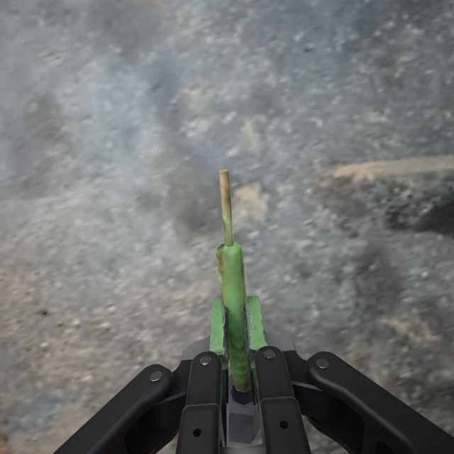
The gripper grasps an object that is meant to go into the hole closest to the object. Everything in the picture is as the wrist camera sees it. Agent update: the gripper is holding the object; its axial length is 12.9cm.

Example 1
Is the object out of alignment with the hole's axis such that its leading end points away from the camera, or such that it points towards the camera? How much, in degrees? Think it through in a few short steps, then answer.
Leading end at (243, 384)
50 mm back along its center line: (236, 317)
If it were straight, that would be at (246, 330)
The difference has a component of 13.5 px away from the camera
At about 1.56 px/mm, that's 13.5 / 1.56 = 8.7 mm
Its tail end leans asin(8.7 / 50) = 10° that way, so its leading end points towards the camera
Final answer: towards, 10 deg
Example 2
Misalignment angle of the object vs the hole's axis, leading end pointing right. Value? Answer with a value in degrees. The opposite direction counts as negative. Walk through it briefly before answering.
Leading end at (243, 384)
50 mm back along its center line: (236, 317)
If it were straight, that would be at (246, 330)
The difference has a component of 11.4 px left
At about 1.91 px/mm, that's 11.4 / 1.91 = 6.0 mm
Its tail end leans asin(6.0 / 50) = 7° that way, so its leading end points right
Final answer: +7
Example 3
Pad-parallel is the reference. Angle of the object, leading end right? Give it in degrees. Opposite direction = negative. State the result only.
0
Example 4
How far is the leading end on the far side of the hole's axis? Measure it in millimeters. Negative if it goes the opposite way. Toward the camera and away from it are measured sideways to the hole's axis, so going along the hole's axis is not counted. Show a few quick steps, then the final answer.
Leading end at (243, 384), hole at (243, 391)
Gap along the axis ≈ 2.5 mm
Pushed straight in, it lands at (243, 386)
Its miss has a component of 5.4 px away from the camera
Scale that way ≈ 1.67 px/mm
Offset = 5.4 / 1.67 = 3.2 mm
Final answer: +3.2
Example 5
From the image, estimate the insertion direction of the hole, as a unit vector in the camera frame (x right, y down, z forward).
[0.00, 0.85, 0.53]
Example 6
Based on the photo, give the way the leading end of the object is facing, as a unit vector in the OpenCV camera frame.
[0.10, 0.93, 0.36]
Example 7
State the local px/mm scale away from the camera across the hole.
1.7
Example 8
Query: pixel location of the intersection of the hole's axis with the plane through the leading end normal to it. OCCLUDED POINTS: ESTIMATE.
(243, 389)
